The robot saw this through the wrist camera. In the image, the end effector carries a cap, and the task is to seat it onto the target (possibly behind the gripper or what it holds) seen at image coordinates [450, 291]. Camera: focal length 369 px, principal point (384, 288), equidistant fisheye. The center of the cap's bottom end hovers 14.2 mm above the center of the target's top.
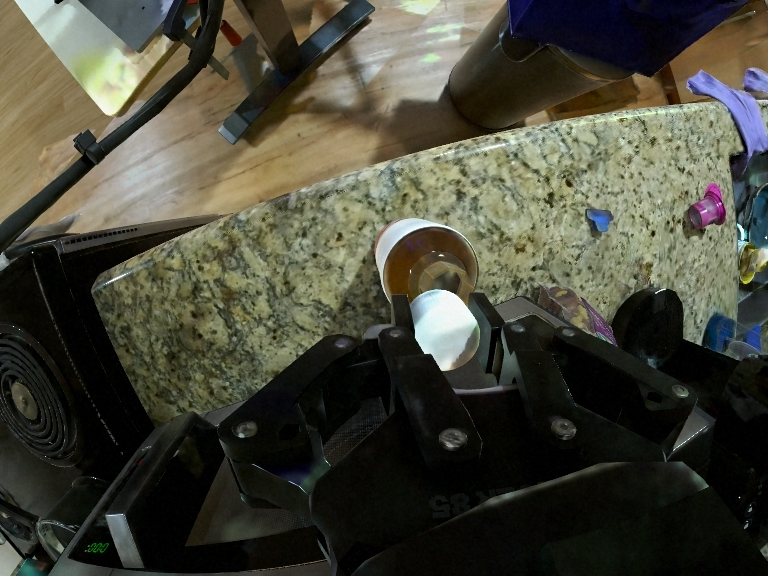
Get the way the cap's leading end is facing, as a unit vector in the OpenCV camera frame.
[-0.02, -0.31, 0.95]

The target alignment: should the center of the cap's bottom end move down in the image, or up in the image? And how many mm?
up, 10.0 mm

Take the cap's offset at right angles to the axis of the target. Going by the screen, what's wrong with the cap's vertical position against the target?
It's low

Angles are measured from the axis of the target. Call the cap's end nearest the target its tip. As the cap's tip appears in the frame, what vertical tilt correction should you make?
Tip tilted down

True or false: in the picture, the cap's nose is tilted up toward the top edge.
True

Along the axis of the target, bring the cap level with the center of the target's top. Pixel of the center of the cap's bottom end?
(430, 311)

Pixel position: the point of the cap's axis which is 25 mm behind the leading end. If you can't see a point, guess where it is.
(445, 344)

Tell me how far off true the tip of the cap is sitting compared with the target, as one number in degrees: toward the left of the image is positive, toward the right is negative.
-2°

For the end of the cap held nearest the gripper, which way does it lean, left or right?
left

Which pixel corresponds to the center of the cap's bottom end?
(436, 320)

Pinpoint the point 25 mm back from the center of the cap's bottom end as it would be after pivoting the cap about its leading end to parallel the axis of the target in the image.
(448, 339)
